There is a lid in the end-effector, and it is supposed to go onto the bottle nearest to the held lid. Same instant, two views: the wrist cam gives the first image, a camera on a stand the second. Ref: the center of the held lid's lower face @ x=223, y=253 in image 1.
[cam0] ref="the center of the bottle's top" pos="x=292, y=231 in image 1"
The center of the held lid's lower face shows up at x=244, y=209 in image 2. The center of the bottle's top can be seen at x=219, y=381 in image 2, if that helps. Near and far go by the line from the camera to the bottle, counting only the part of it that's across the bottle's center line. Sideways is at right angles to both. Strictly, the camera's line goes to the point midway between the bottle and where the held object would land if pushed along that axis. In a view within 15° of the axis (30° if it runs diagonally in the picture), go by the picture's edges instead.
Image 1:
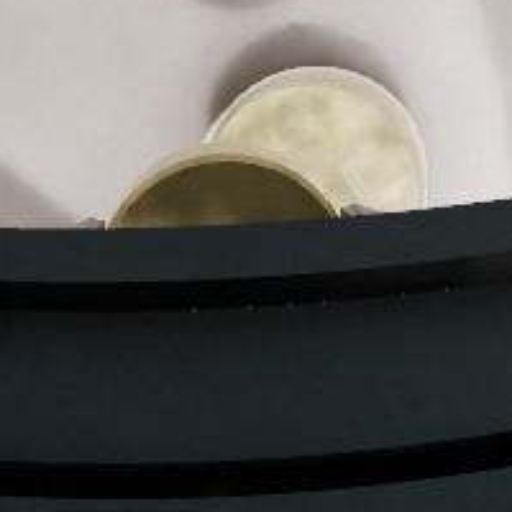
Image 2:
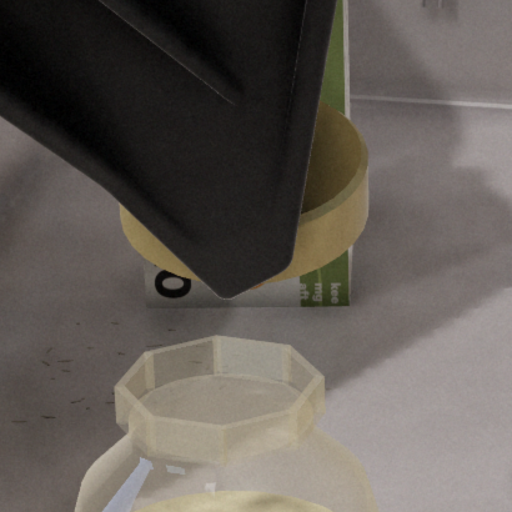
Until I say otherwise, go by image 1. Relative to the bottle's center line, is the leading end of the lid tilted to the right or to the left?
left

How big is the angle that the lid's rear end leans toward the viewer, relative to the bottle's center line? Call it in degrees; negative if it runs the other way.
+6

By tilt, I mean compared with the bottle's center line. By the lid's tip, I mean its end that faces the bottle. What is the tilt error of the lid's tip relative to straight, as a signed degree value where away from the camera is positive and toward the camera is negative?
+6°

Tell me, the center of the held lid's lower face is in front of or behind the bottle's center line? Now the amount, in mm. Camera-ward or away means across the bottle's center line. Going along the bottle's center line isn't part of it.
in front, 0.2 mm
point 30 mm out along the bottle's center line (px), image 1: x=267, y=288
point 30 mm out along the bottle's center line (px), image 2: x=211, y=198
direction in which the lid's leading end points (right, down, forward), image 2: [0.05, 0.74, 0.67]
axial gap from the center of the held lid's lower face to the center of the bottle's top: 24.9 mm
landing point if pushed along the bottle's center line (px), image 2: x=249, y=358
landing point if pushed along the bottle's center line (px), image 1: x=248, y=210
